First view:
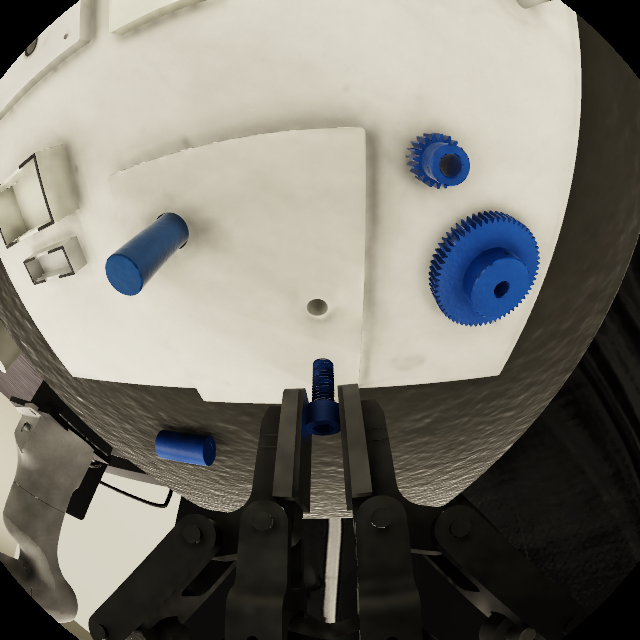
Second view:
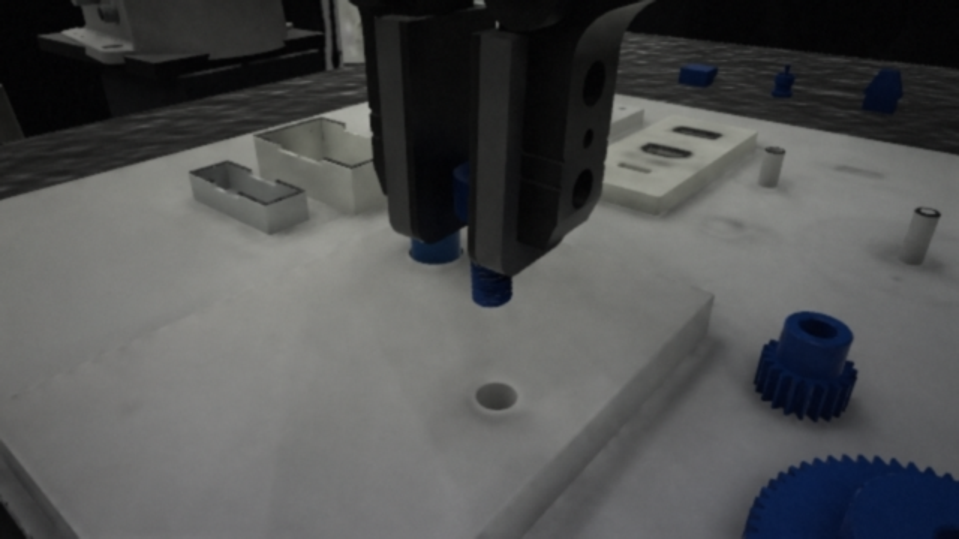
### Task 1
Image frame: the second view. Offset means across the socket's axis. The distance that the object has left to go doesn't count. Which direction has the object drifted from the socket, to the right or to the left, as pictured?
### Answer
It has drifted to the left.
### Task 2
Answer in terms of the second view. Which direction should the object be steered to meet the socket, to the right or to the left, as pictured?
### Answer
It should be steered to the right.
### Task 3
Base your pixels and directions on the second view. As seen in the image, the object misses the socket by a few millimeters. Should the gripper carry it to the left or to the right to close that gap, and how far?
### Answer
To the right, 1 mm
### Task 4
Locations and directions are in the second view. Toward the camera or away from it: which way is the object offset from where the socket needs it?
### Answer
Toward
